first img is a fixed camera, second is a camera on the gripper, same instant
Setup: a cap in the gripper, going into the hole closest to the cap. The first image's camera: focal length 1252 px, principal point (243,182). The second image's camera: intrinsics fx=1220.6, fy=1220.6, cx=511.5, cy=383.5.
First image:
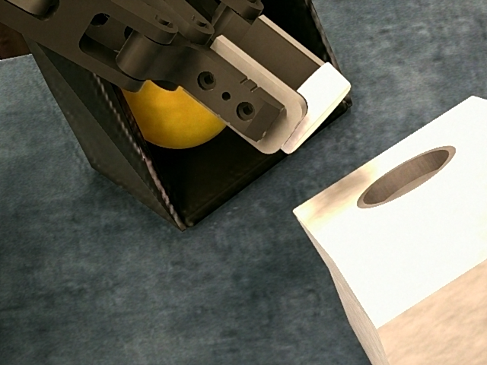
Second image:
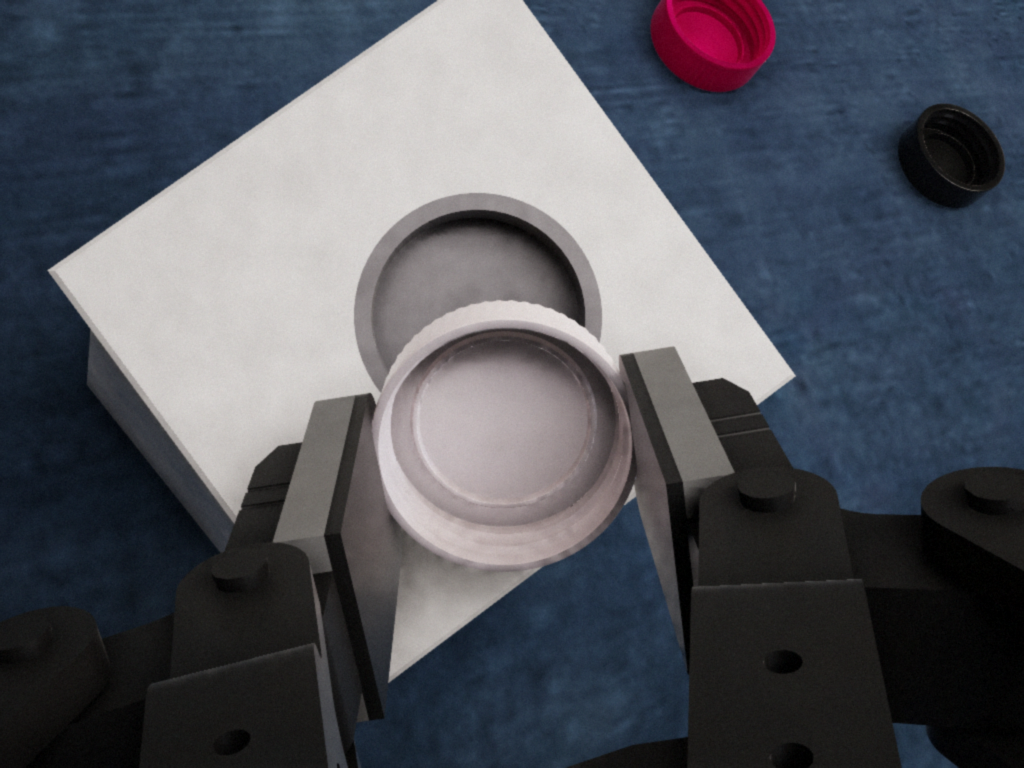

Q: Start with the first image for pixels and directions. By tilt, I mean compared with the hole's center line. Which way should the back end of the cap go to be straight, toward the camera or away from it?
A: Toward the camera, by 13°.
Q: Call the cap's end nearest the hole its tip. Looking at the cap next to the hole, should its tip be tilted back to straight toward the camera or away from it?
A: Its tip should be tilted back away from the camera.
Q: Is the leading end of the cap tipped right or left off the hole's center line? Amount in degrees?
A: 16° right
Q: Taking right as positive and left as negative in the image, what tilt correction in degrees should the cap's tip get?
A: -16°
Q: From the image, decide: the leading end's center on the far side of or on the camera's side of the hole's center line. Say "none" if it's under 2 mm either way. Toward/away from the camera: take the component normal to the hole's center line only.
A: Far side
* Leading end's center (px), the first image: (320,120)
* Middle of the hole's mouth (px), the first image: (405,176)
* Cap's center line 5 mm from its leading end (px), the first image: (309,110)
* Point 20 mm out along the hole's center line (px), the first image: (375,126)
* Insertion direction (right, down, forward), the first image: [0.53, 0.83, 0.19]
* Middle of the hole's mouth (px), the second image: (479,316)
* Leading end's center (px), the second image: (503,417)
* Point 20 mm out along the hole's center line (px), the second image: (487,301)
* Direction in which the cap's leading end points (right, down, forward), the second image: [-0.03, -0.31, 0.95]
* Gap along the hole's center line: 0.030 m
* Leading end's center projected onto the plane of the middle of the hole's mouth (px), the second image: (488,421)
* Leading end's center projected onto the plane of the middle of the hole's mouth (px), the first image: (365,194)
